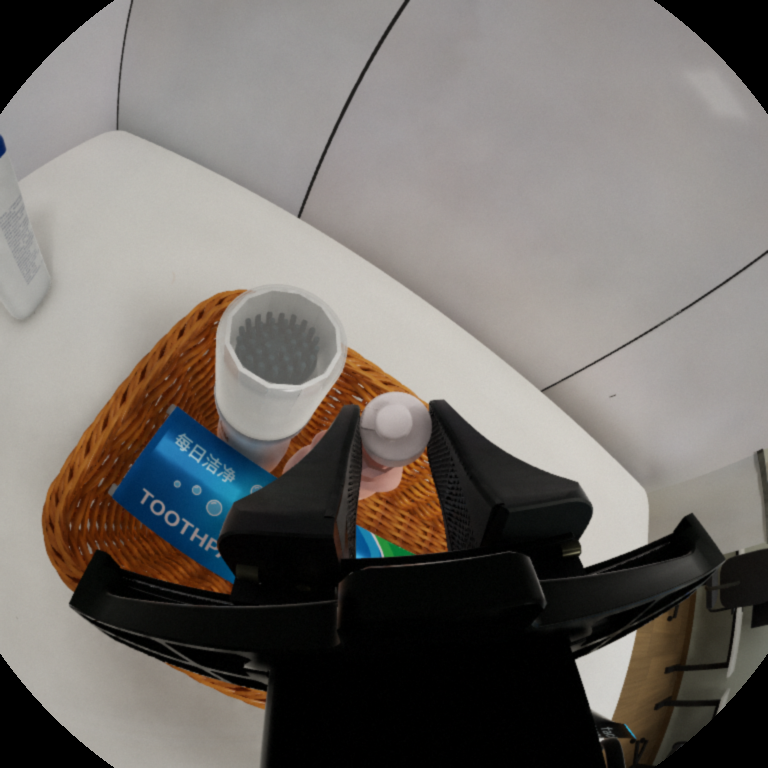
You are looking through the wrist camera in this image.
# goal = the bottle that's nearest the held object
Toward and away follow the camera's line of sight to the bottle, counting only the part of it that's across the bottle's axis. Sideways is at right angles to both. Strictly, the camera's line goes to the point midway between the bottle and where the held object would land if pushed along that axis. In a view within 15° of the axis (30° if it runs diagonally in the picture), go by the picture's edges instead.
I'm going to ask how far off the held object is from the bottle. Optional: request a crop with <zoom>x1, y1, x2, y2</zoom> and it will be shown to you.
<zoom>360, 380, 490, 510</zoom>
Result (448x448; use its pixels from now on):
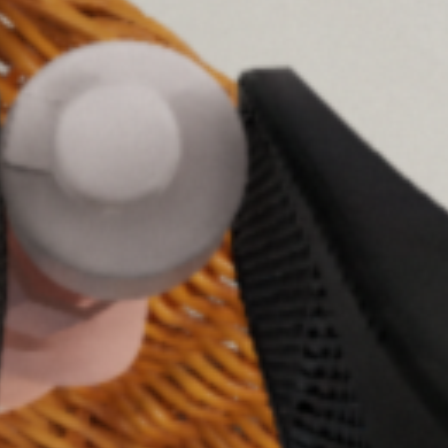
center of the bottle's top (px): (74, 238)
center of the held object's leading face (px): (120, 192)
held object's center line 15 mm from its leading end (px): (123, 151)
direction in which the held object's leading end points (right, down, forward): [0.01, 0.42, 0.91]
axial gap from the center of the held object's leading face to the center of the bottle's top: 11 mm
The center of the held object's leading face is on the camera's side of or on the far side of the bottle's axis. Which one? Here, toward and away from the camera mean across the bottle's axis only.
far side
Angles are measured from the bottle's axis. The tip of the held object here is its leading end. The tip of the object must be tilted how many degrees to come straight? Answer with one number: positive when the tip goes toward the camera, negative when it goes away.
+24°
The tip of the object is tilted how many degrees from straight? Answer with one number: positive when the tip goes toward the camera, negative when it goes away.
-24°
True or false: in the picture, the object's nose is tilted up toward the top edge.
False
